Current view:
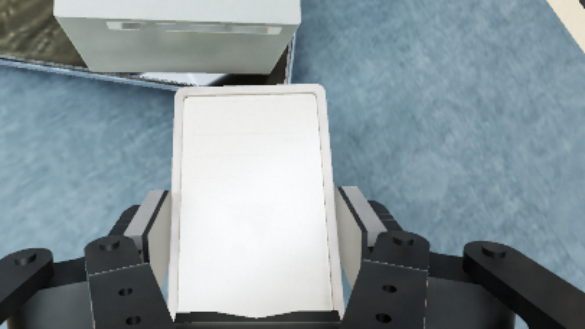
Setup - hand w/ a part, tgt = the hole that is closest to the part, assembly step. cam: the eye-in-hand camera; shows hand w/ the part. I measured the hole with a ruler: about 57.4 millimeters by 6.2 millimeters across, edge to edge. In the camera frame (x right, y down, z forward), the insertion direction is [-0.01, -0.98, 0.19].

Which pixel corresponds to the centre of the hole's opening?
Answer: [195, 28]
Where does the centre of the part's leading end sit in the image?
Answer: [249, 87]
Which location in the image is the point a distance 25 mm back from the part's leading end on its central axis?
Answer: [251, 151]
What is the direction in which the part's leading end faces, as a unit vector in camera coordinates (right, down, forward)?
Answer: [-0.01, -0.94, 0.34]
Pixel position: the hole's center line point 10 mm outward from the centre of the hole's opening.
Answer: [195, 52]
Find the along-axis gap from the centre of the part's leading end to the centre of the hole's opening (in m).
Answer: 0.024
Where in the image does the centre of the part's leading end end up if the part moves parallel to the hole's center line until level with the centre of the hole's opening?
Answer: [248, 26]
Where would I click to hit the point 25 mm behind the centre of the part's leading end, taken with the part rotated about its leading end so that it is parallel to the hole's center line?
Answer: [250, 153]
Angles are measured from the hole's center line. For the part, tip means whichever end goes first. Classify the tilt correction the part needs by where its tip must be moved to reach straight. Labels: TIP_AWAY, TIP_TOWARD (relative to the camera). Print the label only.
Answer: TIP_TOWARD
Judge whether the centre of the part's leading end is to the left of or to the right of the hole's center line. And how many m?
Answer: 0.020 m right
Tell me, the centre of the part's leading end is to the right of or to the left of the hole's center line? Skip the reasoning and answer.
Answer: Right
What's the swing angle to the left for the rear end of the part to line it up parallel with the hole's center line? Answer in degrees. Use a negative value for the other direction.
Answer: -0.2
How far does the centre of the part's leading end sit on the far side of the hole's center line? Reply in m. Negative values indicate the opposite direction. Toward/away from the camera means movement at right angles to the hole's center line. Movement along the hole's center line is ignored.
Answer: -0.001
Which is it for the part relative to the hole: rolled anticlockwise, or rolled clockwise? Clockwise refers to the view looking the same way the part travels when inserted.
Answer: Anticlockwise
